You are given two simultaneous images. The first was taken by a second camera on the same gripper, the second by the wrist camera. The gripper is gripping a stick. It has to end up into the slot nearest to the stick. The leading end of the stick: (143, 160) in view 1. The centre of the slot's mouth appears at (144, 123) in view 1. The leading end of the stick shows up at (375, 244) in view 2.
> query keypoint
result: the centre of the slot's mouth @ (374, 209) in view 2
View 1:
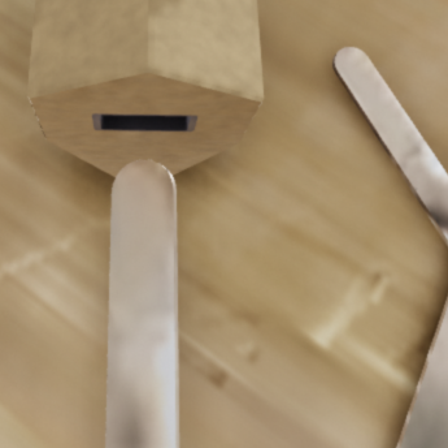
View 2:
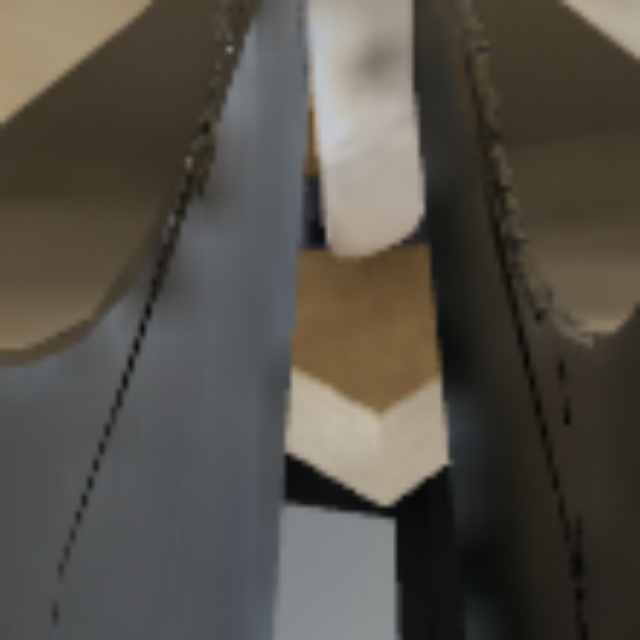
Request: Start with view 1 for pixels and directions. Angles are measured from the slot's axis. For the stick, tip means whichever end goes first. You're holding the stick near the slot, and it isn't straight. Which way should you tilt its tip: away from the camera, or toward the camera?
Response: away
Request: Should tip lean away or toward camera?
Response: away
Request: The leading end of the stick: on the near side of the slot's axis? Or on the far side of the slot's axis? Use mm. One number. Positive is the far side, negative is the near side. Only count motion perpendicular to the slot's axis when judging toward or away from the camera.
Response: -7.0
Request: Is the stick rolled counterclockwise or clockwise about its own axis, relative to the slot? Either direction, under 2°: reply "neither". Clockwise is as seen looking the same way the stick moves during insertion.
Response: Counterclockwise
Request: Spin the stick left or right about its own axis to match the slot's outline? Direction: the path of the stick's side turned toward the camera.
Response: Right
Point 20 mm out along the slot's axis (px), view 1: (143, 243)
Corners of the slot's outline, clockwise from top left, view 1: (98, 115), (190, 116), (187, 130), (101, 129)
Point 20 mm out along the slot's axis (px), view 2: (370, 128)
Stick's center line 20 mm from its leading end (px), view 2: (370, 150)
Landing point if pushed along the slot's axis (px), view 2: (377, 275)
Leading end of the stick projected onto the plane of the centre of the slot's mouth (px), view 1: (144, 108)
